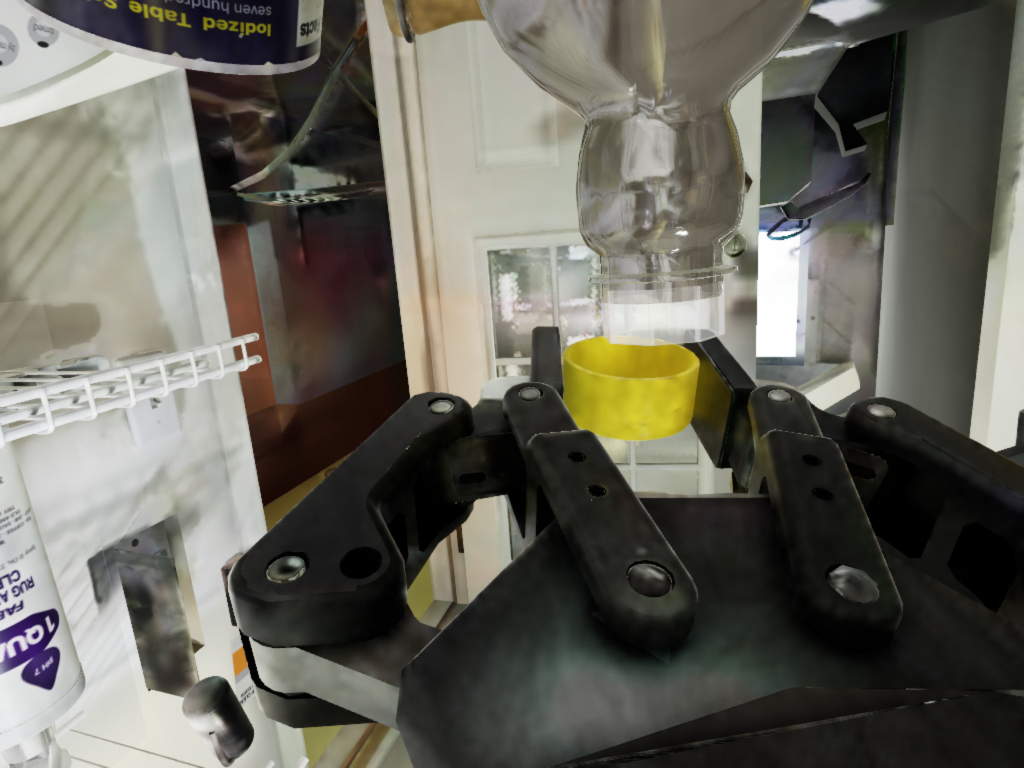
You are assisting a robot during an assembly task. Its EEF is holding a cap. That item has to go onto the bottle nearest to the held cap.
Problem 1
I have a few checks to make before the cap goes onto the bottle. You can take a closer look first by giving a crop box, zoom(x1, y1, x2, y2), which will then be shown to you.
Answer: zoom(460, 210, 800, 550)
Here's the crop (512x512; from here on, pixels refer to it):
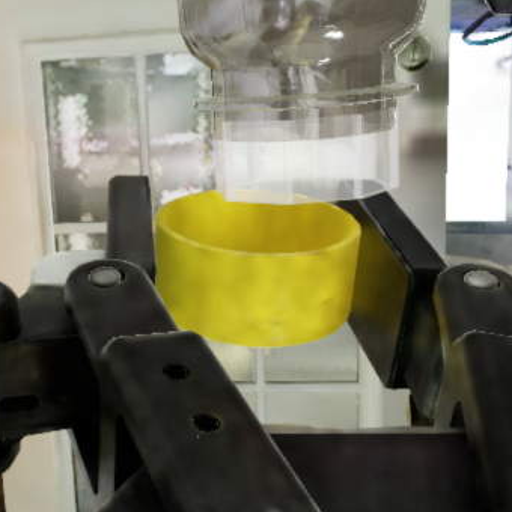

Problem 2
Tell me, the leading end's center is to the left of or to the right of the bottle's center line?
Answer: left

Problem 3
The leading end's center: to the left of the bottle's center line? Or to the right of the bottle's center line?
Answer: left

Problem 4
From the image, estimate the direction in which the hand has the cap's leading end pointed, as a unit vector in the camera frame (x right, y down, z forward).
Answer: [0.00, -0.93, -0.38]

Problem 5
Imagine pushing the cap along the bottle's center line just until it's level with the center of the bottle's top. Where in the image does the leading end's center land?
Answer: (255, 190)

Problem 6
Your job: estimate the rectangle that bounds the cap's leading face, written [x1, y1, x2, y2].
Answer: [154, 188, 360, 256]

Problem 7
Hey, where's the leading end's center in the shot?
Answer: (256, 219)

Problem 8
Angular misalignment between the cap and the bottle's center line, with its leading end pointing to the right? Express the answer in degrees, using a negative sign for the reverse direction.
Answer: +6

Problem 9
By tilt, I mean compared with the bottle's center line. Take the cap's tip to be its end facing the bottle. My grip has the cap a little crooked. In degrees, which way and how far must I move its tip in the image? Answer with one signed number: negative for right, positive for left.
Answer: 6°

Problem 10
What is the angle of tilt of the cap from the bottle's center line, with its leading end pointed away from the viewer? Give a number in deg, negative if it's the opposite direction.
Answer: -9

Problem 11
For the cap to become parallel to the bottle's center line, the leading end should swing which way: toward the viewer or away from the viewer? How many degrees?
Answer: away, 9°

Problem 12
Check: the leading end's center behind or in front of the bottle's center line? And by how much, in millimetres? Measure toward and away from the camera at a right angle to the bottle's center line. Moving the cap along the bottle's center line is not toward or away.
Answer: behind, 2.2 mm

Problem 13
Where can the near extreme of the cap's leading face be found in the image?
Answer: (252, 256)

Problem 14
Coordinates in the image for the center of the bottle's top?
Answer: (304, 190)

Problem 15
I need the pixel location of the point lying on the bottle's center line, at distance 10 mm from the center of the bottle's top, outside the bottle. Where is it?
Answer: (305, 249)

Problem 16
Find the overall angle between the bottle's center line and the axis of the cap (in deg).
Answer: 11°
